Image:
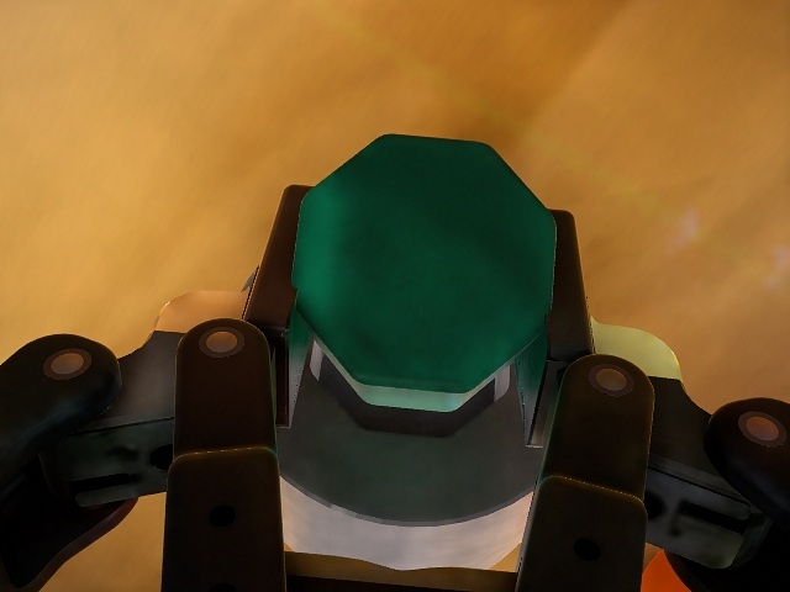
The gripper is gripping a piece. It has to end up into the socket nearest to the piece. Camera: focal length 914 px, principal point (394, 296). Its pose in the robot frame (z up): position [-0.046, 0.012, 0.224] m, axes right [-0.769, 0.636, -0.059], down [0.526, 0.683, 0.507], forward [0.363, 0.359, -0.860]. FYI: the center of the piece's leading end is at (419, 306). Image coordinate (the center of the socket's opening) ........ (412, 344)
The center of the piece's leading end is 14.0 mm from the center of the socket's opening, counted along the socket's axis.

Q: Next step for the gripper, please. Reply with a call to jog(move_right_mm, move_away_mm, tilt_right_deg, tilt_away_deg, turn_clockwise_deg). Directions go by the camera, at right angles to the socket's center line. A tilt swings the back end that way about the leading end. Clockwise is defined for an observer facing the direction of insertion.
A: jog(-0.3, -0.1, 0, 22, 0)
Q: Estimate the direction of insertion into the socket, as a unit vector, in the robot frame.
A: [0.63, 0.64, -0.44]
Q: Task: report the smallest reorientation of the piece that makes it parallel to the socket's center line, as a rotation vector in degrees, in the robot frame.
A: [15, -16, -1]
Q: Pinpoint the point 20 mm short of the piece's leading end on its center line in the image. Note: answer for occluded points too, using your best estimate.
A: (421, 283)
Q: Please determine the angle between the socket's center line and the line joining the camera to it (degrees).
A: 30.2
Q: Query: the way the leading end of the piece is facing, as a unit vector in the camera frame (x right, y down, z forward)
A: [0.01, 0.20, 0.98]
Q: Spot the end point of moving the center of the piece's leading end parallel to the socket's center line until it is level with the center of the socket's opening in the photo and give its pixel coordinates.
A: (414, 344)
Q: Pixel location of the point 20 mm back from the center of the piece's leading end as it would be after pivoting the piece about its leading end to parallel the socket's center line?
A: (427, 242)
